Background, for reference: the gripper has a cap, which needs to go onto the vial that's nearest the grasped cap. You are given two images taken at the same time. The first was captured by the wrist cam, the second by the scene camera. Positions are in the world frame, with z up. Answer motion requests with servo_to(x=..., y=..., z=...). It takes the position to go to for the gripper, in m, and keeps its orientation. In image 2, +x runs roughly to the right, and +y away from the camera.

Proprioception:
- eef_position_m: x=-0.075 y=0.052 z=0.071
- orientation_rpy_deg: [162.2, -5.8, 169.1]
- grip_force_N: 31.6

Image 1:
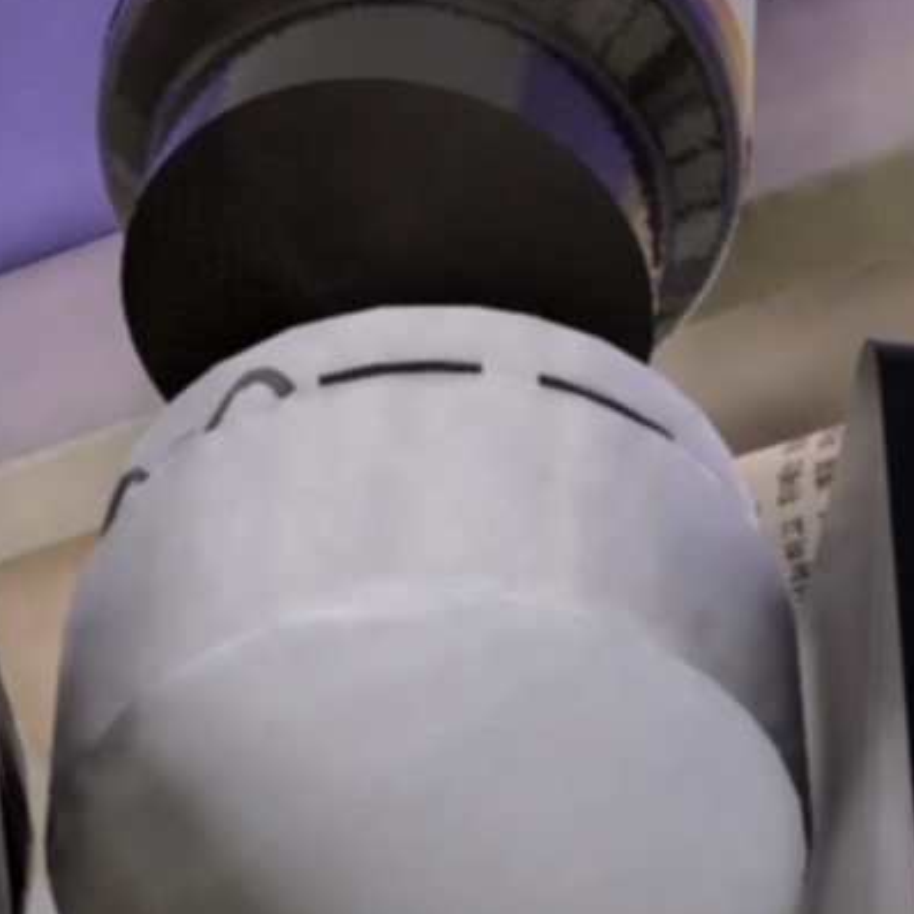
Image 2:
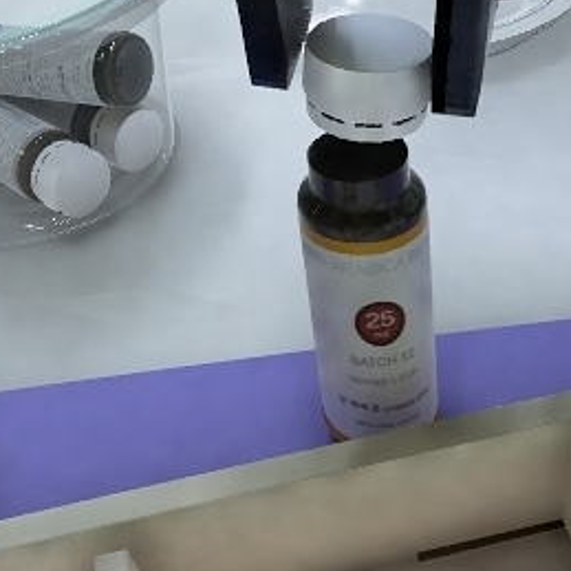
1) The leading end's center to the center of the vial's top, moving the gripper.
servo_to(x=-0.077, y=0.055, z=0.060)
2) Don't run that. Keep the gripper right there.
servo_to(x=-0.075, y=0.052, z=0.071)
